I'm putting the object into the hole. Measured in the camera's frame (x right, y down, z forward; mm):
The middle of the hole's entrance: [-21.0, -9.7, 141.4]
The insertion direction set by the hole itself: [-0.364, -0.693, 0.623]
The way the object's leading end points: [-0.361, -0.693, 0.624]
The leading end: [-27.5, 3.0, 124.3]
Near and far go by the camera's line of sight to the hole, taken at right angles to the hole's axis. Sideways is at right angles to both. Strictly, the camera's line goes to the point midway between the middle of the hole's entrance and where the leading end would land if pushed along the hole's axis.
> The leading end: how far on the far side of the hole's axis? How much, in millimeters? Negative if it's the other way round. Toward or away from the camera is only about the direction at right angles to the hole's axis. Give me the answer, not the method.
-5.7

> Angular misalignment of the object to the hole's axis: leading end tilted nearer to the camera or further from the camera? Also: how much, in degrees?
0°

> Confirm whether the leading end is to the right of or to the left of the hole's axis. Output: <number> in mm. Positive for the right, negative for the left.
-13.2
